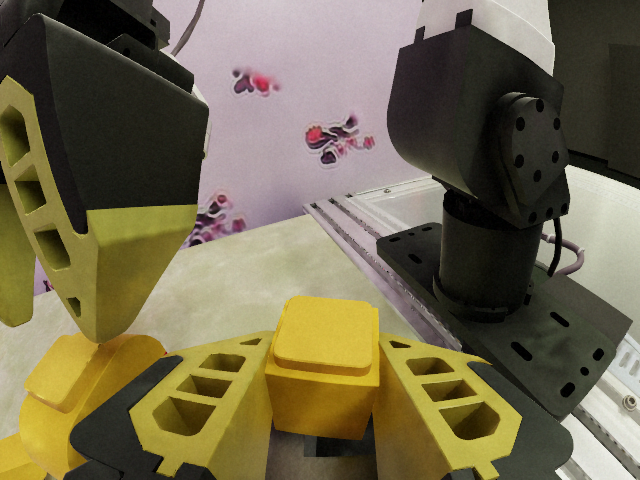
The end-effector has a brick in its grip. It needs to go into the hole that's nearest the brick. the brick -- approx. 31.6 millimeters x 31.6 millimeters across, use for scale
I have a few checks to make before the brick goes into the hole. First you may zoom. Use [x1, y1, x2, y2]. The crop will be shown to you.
[190, 240, 430, 480]
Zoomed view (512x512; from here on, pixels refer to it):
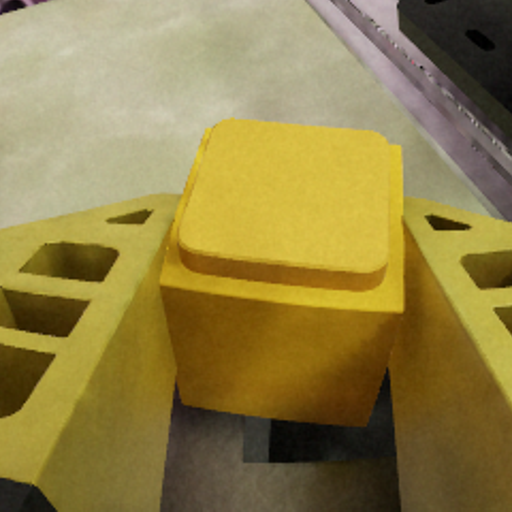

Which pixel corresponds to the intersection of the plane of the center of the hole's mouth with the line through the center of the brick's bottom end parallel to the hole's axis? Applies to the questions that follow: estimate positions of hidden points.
(287, 351)

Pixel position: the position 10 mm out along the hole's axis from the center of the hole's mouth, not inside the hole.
(332, 354)

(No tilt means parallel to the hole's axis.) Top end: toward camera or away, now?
toward

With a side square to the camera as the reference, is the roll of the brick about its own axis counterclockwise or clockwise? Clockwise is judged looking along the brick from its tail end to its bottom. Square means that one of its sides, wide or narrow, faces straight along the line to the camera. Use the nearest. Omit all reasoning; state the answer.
clockwise

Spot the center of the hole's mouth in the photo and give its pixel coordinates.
(336, 380)

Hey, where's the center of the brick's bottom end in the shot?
(285, 343)

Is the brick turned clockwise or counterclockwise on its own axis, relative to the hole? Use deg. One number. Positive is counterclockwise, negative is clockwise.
-6

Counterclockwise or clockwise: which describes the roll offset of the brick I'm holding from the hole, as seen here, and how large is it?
Clockwise, 6°.

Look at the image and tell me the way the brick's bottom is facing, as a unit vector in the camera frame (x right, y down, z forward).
[-0.01, 0.88, 0.48]

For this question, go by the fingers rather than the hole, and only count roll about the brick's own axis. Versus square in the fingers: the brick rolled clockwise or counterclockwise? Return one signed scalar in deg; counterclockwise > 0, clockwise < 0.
-7

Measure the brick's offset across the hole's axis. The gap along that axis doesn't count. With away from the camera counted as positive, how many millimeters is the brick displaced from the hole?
9 mm

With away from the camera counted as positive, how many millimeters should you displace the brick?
-9 mm

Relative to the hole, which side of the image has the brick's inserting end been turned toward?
Left

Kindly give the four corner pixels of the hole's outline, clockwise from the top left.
(253, 315), (417, 301), (437, 451), (241, 463)
